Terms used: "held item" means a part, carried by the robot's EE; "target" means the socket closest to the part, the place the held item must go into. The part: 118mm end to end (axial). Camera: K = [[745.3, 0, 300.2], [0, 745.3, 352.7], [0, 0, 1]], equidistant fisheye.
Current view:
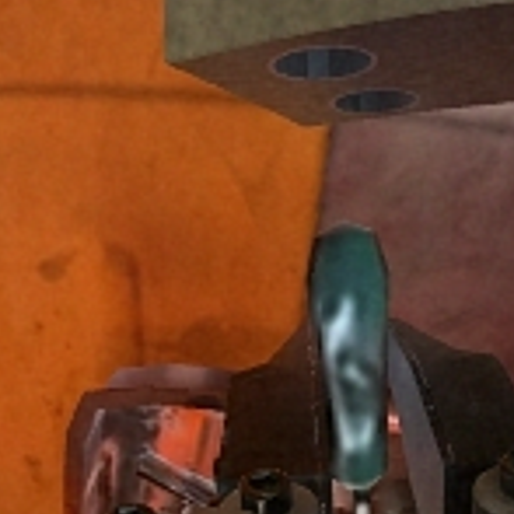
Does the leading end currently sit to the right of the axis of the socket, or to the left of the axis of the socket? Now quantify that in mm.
Right, 2.1 mm
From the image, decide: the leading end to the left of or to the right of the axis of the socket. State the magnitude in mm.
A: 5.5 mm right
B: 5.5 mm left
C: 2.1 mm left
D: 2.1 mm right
D
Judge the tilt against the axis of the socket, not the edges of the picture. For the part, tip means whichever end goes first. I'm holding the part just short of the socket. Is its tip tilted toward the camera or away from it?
Toward the camera.
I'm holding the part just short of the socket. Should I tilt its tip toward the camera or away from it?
Away from the camera.
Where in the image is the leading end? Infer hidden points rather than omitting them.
(344, 219)
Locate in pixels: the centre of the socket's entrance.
(322, 64)
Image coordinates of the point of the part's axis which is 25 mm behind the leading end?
(353, 360)
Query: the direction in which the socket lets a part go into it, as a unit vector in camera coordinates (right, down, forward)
[-0.05, -1.00, -0.07]
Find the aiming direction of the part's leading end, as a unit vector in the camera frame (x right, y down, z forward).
[-0.07, -0.99, -0.15]
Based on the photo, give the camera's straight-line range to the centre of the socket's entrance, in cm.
13.3 cm
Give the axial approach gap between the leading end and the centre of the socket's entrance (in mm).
27.5 mm
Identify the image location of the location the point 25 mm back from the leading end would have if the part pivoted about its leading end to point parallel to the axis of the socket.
(351, 362)
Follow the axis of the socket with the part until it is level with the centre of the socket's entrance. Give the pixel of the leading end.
(335, 69)
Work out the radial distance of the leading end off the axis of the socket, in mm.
4.3 mm
